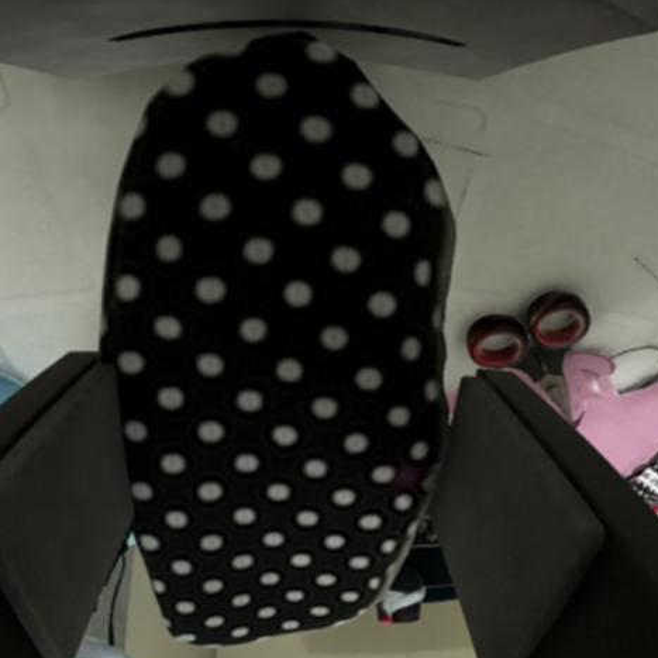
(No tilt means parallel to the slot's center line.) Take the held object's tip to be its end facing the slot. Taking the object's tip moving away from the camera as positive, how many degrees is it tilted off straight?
5°
